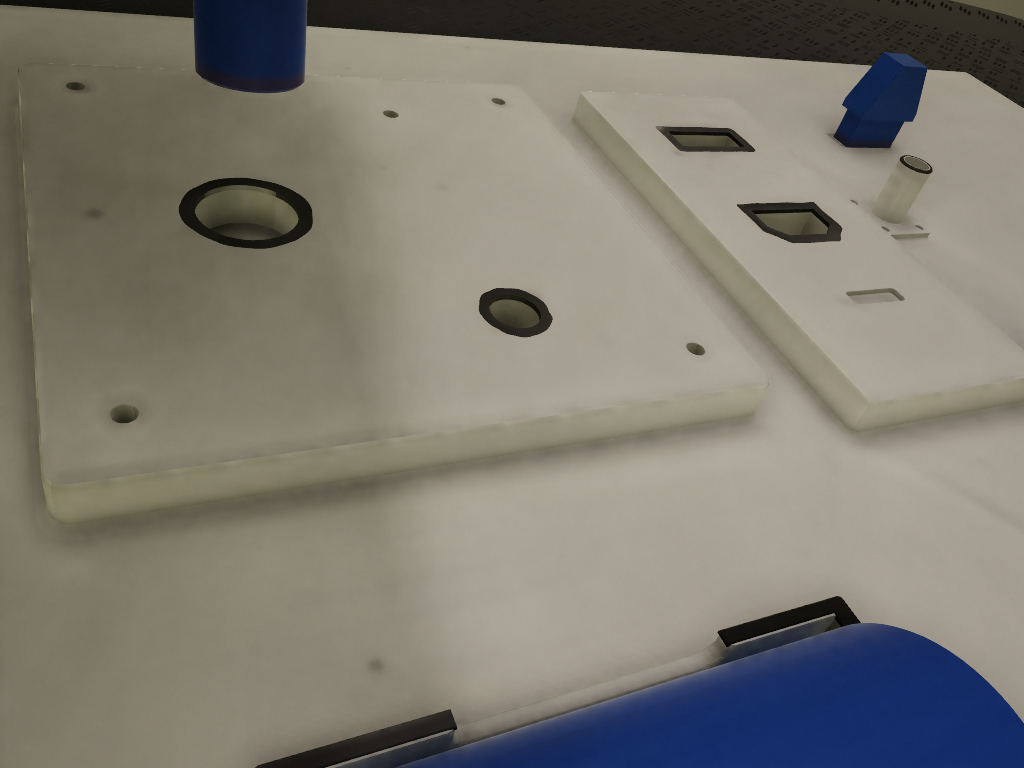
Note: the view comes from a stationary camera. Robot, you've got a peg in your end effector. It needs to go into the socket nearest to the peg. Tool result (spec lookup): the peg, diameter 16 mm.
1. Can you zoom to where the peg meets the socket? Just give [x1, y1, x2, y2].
[50, 0, 370, 320]
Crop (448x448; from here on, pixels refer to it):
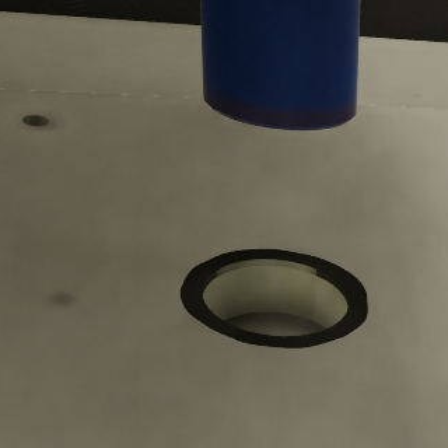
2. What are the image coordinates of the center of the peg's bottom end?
(281, 107)
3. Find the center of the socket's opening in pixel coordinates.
(276, 296)
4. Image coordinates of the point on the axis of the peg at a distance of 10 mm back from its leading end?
(281, 11)
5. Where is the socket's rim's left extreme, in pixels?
(202, 290)
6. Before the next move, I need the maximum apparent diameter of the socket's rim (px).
146 px
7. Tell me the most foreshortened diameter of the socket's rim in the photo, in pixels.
76 px
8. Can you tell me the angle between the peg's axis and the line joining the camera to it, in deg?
73.3°
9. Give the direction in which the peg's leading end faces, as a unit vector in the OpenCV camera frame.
[-0.17, 0.81, 0.56]
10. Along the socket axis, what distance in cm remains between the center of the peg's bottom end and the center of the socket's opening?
2.41 cm
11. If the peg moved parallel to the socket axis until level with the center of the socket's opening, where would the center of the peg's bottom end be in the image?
(275, 296)
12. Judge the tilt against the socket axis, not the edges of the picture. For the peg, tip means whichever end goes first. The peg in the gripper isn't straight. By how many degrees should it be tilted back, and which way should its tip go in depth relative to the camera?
7.7°, tip away from the camera
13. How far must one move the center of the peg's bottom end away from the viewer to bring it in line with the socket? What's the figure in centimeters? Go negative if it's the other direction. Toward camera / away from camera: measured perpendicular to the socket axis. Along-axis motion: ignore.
0.00
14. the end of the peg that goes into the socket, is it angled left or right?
right
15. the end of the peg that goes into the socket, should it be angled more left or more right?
left
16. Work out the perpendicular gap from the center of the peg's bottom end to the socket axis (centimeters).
0.01 cm
